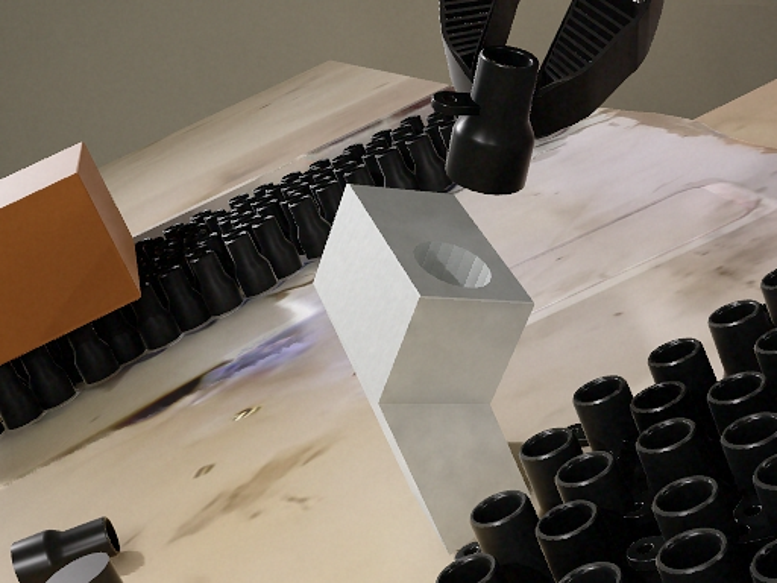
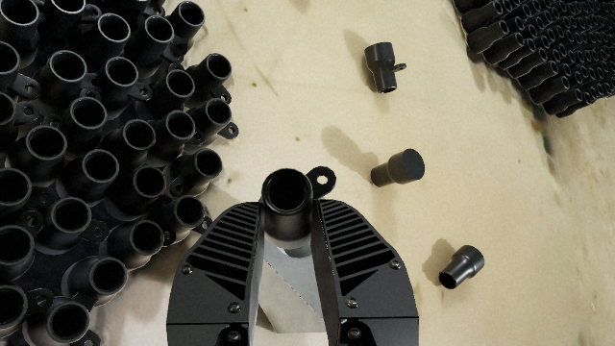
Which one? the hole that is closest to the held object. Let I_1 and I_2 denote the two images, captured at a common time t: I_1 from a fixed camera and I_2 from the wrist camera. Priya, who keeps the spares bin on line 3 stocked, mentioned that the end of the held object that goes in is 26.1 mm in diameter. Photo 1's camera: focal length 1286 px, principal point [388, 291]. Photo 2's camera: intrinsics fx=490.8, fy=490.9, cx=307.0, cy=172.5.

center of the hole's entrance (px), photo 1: [452, 264]
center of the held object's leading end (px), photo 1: [485, 175]
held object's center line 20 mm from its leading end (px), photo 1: [497, 119]
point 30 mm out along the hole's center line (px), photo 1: [483, 187]
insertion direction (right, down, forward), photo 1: [-0.30, 0.81, 0.50]
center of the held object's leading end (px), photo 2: [289, 219]
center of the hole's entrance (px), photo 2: [299, 230]
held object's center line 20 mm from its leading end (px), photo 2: [288, 207]
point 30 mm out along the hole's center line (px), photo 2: [289, 220]
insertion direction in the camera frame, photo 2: [0.13, 0.26, 0.96]
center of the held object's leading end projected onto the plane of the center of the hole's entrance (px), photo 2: [300, 230]
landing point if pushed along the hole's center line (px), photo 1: [450, 262]
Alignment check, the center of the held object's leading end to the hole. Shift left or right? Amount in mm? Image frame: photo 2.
0.8 mm left
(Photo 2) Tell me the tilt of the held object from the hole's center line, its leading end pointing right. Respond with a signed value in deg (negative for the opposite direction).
-8
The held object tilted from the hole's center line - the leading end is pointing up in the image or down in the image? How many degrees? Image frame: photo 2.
5° down
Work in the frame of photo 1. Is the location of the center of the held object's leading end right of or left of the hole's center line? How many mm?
0.7 mm left
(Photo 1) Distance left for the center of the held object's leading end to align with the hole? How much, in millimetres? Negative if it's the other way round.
-0.7
